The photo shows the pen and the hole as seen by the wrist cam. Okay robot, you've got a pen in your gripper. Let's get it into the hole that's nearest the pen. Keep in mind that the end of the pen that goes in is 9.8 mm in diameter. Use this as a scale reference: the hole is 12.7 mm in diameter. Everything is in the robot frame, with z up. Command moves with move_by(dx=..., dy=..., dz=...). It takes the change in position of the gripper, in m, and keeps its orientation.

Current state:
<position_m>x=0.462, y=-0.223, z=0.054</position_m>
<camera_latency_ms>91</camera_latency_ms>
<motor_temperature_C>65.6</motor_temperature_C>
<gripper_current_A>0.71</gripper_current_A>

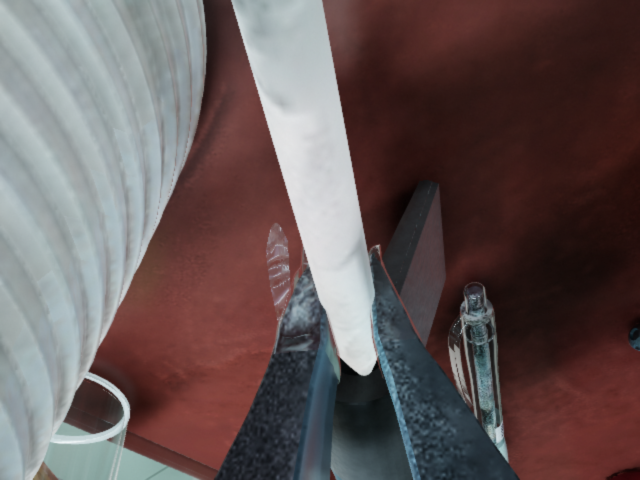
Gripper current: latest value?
0.71 A

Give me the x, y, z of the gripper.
x=0.462, y=-0.223, z=0.054
